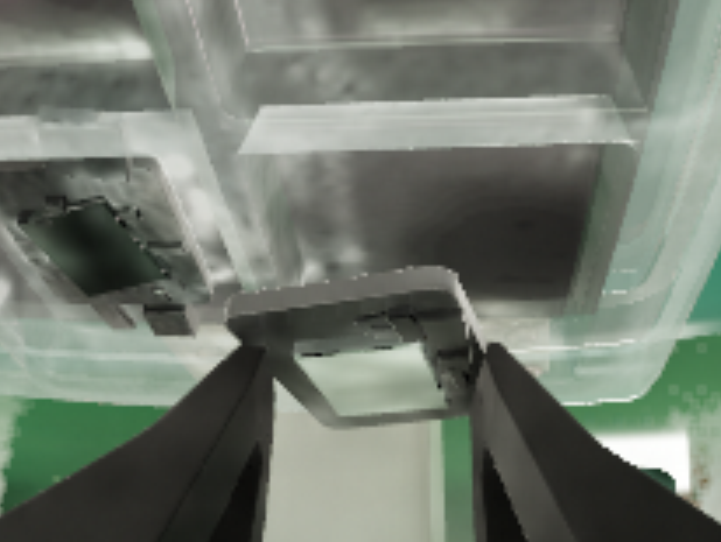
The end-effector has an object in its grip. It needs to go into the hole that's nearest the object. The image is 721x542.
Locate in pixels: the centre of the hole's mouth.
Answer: (442, 293)
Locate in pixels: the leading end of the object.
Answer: (379, 350)
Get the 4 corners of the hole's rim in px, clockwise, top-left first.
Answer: (240, 156), (641, 143), (572, 377), (313, 384)
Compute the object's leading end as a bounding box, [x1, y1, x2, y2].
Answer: [218, 260, 510, 412]
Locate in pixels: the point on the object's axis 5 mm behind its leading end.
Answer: (378, 383)
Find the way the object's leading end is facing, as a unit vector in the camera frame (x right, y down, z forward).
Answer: [0.03, -0.74, 0.67]
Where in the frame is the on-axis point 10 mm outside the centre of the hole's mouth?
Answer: (444, 357)
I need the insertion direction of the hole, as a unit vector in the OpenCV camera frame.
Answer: [0.02, -0.75, 0.66]
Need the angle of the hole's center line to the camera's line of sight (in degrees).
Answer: 60°
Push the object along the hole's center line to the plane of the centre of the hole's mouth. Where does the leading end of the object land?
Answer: (380, 289)
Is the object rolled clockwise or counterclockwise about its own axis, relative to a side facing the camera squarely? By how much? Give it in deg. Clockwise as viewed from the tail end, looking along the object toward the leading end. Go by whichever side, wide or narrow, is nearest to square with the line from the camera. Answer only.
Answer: Counterclockwise, 18°
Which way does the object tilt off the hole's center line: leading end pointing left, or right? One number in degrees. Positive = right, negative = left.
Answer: 0
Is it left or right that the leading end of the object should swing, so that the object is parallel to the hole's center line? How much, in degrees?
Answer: 0°
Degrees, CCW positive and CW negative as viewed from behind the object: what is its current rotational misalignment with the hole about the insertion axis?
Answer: 14°
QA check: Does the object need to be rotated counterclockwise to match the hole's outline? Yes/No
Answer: No
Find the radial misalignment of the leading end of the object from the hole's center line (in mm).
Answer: 8.9 mm
